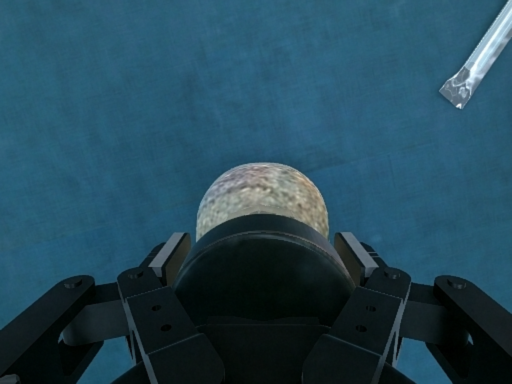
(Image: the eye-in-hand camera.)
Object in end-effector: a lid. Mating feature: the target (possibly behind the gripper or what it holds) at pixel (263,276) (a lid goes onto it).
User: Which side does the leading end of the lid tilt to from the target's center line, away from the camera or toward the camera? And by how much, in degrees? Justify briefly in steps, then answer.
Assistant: If it were straight, the lid would be seen about 25° from end-on
It's seen about 32° from end-on
Its rear end leans 32 - 25 = 7° away from the camera, so its leading end points toward the camera
=> Toward, 7°
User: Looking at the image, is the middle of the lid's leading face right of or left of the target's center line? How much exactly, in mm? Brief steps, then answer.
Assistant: Leading end at x=262, y=291, target at x=263, y=276
Gap along the axis ≈ 14.3 mm
Pushed straight on, it lands at x=262, y=277
Its miss has a component of 1.1 px left
Scale that way ≈ 2.28 px/mm
Offset = 1.1 / 2.28 = 0.5 mm
=> Left, 0.5 mm
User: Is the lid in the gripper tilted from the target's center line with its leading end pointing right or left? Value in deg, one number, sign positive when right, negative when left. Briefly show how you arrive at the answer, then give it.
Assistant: Leading end at x=262, y=291
10 mm back along its center line: x=262, y=307
If it were straight, that would be at x=263, y=303
The difference has a component of 0.2 px left
At about 2.77 px/mm, that's 0.2 / 2.77 = 0.1 mm
Its rear end leans asin(0.1 / 10) = 1° that way, so its leading end points right
=> 1
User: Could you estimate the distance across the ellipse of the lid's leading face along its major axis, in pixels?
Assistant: 167 px
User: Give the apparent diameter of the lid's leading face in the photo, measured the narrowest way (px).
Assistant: 148 px
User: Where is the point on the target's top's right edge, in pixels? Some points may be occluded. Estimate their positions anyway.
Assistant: x=330, y=275
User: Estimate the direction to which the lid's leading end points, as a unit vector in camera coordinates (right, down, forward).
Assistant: [0.01, -0.24, 0.97]
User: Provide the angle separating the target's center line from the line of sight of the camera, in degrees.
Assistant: 22°
